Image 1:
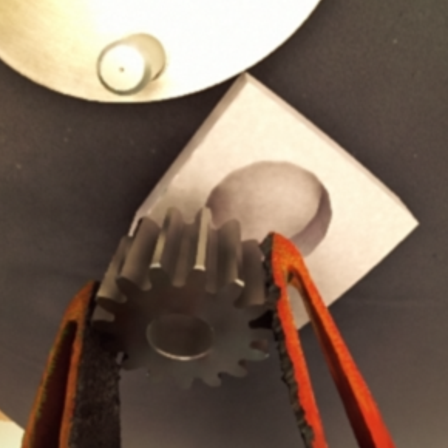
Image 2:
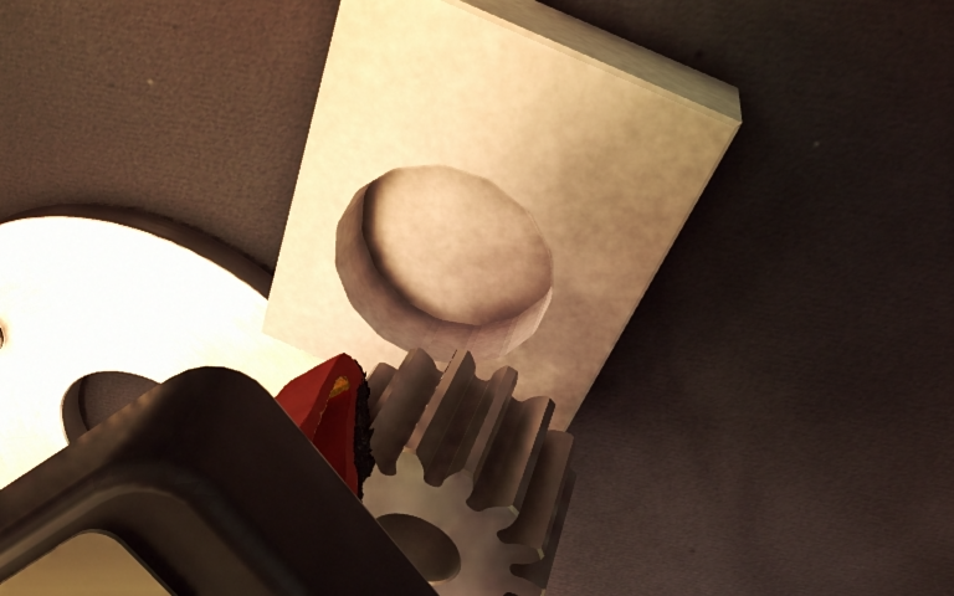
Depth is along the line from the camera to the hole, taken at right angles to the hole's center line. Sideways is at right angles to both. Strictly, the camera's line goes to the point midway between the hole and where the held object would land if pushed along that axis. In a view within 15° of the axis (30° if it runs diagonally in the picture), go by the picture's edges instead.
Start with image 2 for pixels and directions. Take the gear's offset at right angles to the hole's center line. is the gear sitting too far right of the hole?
yes

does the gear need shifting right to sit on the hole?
no

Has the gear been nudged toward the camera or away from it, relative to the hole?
Away from it

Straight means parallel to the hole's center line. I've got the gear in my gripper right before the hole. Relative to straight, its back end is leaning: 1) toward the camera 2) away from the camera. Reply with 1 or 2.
2

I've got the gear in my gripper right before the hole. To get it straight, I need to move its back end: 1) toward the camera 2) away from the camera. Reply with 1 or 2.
1

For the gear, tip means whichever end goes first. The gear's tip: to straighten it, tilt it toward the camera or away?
Away, by 3°.

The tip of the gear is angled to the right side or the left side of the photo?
It is angled to the right side.

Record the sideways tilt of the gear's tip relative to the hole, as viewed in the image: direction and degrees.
Right, 2°
